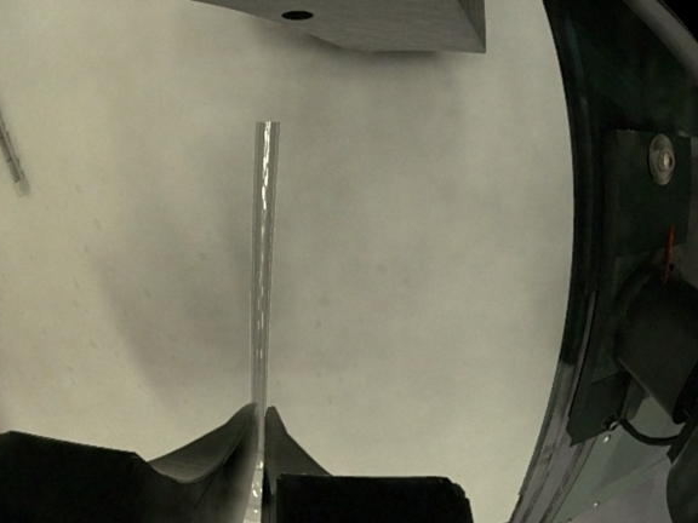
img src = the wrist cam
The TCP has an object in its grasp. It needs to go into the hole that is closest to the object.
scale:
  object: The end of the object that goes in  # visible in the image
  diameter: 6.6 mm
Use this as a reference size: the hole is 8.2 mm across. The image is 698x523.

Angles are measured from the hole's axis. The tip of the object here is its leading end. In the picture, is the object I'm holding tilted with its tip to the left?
No
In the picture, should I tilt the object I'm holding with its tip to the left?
Yes
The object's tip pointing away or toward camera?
toward
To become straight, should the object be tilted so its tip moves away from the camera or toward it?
It should be tilted so its tip moves away from the camera.
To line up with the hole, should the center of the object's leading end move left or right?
right
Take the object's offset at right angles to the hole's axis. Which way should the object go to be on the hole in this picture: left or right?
right
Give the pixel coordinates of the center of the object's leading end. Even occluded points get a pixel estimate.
x=268, y=121
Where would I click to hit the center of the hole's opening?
x=297, y=15
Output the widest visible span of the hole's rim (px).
33 px
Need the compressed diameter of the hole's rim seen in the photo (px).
10 px
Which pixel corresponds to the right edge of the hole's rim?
x=314, y=15
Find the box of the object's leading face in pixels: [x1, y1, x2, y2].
[255, 121, 280, 122]
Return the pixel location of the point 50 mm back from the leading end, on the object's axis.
x=260, y=288
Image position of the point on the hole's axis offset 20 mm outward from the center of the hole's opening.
x=299, y=83
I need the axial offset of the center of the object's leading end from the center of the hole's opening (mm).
30.2 mm
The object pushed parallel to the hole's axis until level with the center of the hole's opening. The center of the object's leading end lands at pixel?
x=265, y=17
